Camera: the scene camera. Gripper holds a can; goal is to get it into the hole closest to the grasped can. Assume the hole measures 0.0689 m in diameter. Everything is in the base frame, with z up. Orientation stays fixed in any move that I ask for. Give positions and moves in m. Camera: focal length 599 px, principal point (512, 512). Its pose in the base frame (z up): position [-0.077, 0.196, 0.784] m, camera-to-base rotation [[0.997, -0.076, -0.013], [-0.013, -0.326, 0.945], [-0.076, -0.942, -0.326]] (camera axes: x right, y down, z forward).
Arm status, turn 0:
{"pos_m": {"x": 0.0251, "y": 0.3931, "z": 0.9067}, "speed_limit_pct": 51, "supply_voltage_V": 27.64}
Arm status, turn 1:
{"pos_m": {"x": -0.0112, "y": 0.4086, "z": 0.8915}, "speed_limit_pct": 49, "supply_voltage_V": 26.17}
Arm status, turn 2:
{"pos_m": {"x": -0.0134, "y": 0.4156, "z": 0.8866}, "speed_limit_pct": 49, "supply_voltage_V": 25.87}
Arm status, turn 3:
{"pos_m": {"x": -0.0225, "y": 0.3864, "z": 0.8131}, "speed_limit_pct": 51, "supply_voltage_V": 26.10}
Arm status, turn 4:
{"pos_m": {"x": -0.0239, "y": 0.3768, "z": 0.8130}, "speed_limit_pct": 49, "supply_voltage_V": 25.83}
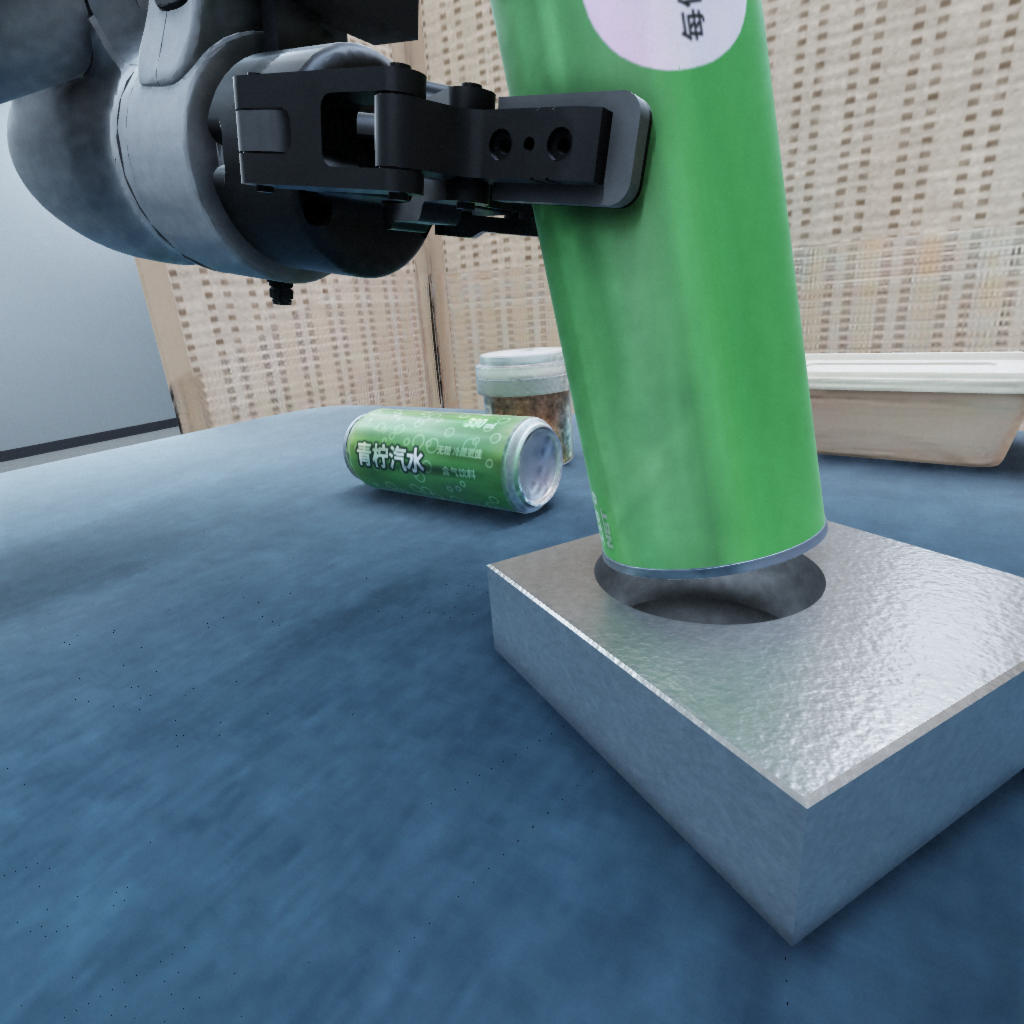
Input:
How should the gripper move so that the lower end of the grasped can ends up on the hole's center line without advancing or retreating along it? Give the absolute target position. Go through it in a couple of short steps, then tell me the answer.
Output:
Now at {"x": -0.0239, "y": 0.3768, "z": 0.8130}
Move by {"x": -0.0022, "y": -0.0029, "z": 0.0000}
x: -0.0239 - 0.0022 = -0.0261
y: 0.3768 - 0.0029 = 0.3739
z: 0.8130 + 0.0000 = 0.8130
=> {"x": -0.0261, "y": 0.3739, "z": 0.8130}
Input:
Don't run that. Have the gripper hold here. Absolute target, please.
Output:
{"x": -0.0239, "y": 0.3768, "z": 0.8130}
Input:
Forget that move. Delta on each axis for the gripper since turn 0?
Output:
{"x": -0.0490, "y": -0.0163, "z": -0.0937}
